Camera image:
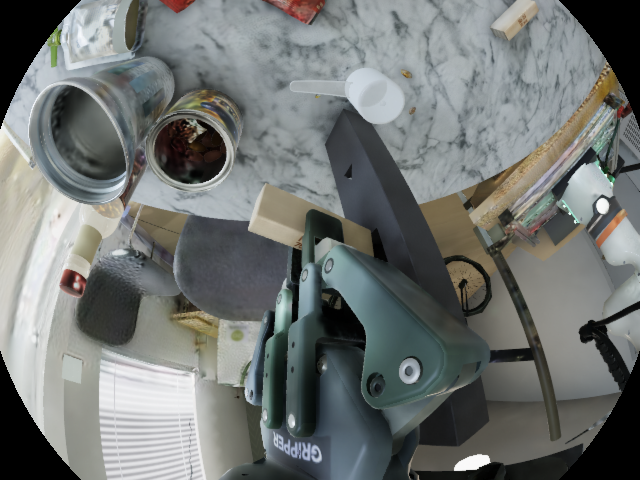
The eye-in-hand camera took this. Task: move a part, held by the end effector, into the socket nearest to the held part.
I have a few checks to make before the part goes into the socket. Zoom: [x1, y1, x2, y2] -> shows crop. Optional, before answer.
[210, 140, 430, 360]
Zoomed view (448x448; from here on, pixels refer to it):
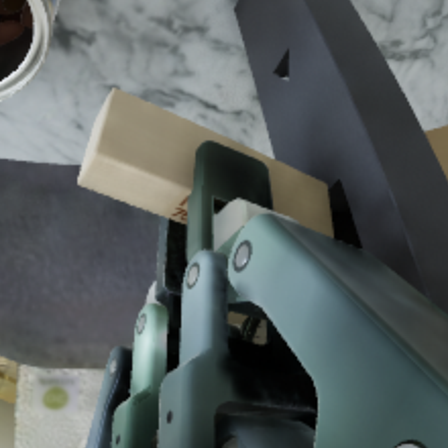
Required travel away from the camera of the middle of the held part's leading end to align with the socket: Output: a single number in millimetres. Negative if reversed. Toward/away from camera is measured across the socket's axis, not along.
-4
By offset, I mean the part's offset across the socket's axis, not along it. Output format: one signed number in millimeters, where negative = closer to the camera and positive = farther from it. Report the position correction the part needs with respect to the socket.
-4
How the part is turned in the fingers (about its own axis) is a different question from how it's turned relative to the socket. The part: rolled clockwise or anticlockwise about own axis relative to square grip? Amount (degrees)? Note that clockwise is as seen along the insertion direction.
3.7 degrees clockwise
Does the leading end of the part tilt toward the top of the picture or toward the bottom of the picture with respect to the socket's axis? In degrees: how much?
13.2 degrees down
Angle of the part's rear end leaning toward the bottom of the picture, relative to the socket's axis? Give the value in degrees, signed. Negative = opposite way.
-13.2
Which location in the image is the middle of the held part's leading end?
[317, 225]
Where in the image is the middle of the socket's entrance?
[335, 230]
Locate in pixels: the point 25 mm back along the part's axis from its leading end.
[253, 198]
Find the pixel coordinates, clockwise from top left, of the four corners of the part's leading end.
[300, 205], [328, 183], [336, 247], [305, 268]
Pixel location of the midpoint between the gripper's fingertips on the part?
[216, 177]
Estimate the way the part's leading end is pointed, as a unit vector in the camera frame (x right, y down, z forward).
[0.85, 0.34, 0.40]
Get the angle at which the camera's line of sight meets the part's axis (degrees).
54.8
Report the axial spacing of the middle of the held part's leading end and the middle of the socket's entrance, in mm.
4
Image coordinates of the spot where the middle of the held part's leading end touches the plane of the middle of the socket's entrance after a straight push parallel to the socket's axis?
[328, 226]
